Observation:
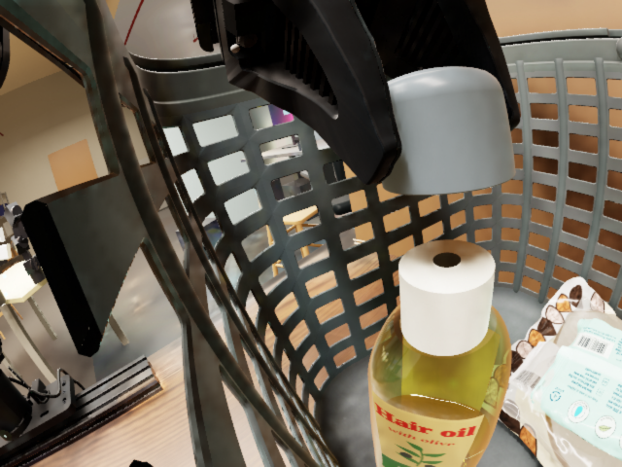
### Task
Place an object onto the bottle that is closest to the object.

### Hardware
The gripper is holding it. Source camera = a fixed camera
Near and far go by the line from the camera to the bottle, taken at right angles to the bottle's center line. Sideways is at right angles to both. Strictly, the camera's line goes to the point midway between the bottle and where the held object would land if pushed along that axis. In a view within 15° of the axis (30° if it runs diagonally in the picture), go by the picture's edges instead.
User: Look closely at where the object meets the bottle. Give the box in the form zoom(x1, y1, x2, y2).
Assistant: zoom(272, 20, 622, 370)
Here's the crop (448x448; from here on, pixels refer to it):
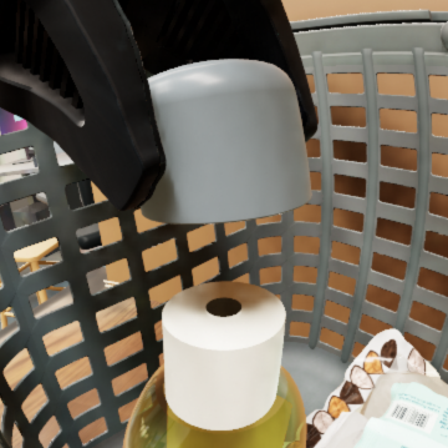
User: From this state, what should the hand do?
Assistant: Swing the object's tail end 3° to the right and 3° toward the viewer, pivoting on its bottom. Move the object 1.2 mm to the left and 1.2 mm toward the viewer. Then guide it straight on.
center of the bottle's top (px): (224, 306)
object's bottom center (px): (226, 200)
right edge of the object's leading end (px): (309, 192)
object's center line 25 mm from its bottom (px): (201, 71)
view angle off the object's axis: 78°
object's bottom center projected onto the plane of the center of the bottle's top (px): (229, 303)
